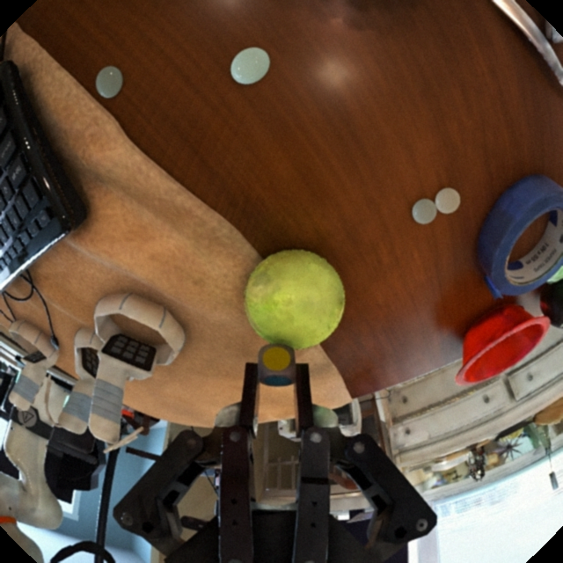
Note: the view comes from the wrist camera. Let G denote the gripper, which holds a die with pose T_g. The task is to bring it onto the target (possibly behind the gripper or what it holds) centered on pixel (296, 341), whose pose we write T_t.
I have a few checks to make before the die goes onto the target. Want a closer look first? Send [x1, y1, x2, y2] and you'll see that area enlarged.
[220, 300, 330, 410]
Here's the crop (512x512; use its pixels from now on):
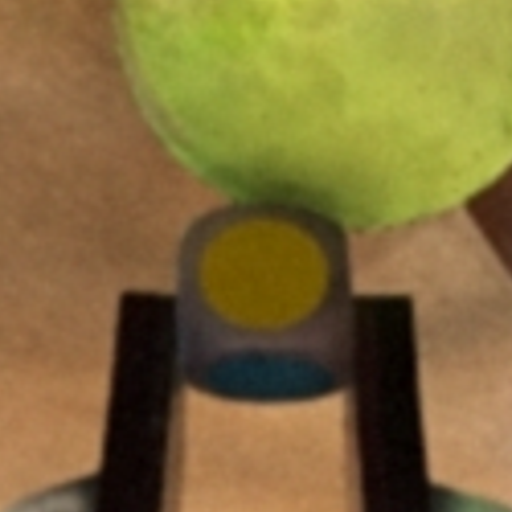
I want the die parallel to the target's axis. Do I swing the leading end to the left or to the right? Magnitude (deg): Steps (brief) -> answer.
Leading end at [265, 237]
10 mm back along its center line: [265, 309]
If it were straight, that would be at [264, 307]
The difference has a component of 0.4 px to the right
At about 8.36 px/mm, that's 0.4 / 8.36 = 0.0 mm
Its tail end leans asin(0.0 / 10) = 0° that way
Answer: 0 degrees
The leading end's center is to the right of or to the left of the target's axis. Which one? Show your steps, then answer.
Leading end at [265, 237], target at [354, 192]
Gap along the axis ≈ 3.0 mm
Pushed straight on, it lands at [266, 216]
Its miss has a component of 88.8 px to the left
Scale that way ≈ 8.07 px/mm
Offset = 88.8 / 8.07 = 11.0 mm
Answer: Left
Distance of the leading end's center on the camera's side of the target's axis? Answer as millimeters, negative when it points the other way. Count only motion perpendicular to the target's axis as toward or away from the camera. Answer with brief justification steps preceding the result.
Leading end at [265, 237], target at [354, 192]
Gap along the axis ≈ 3.0 mm
Pushed straight on, it lands at [266, 216]
Its miss has a component of 22.8 px further from the camera
Scale that way ≈ 4.33 px/mm
Offset = 22.8 / 4.33 = 5.3 mm
Answer: -5.3
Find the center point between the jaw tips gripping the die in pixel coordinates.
[267, 334]
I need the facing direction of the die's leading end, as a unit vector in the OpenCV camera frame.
[0.00, -0.73, 0.69]
